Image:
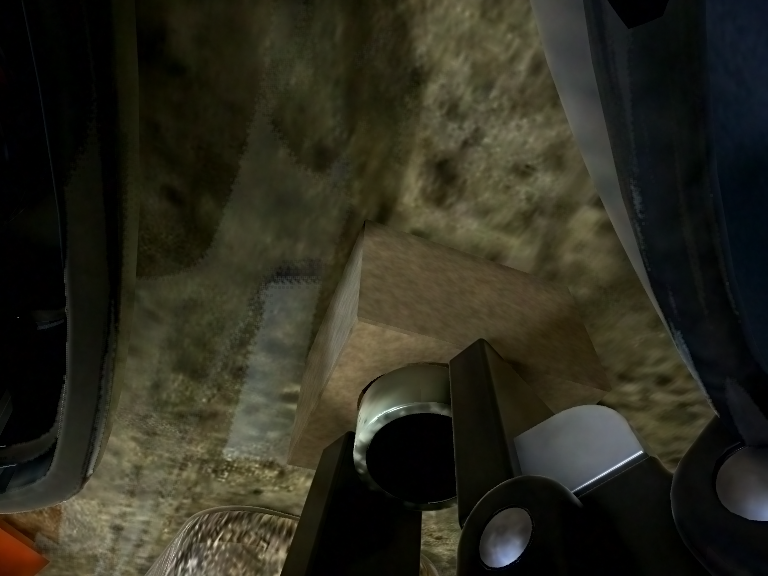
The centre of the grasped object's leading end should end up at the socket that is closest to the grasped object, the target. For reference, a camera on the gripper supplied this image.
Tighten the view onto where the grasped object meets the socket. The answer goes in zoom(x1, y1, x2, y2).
zoom(250, 310, 500, 560)
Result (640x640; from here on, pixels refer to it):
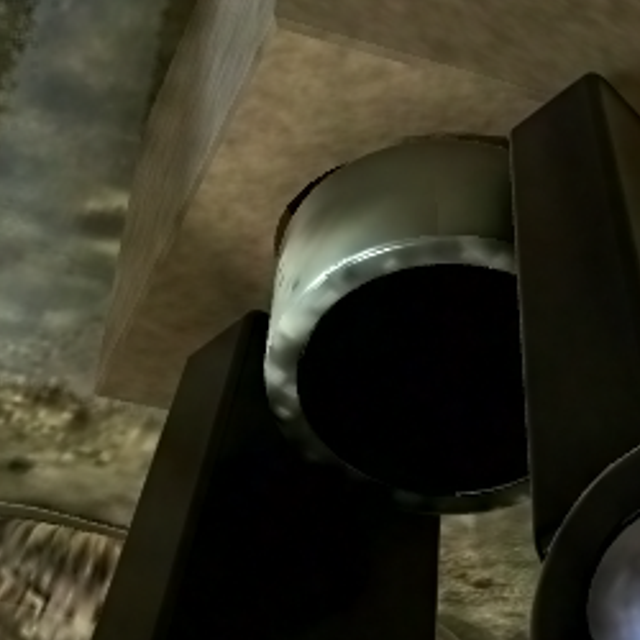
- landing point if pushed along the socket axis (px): (438, 223)
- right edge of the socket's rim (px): (594, 244)
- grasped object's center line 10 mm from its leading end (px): (447, 376)
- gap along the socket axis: 4.6 mm

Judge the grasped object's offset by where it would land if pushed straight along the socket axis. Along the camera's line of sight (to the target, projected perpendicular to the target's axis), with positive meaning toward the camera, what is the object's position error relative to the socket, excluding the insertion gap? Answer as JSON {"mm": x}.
{"mm": 3.3}

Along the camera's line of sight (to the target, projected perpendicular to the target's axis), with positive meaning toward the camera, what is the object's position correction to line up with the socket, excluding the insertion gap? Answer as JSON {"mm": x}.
{"mm": -3.3}
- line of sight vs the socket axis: 54 deg
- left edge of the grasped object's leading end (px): (277, 281)
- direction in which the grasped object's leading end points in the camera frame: [0.03, -0.41, 0.91]
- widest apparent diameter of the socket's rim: 321 px
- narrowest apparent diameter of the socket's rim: 192 px

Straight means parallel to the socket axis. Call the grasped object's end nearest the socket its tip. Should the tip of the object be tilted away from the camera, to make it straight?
No

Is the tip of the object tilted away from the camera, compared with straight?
Yes
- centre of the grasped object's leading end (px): (441, 275)
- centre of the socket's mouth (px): (433, 250)
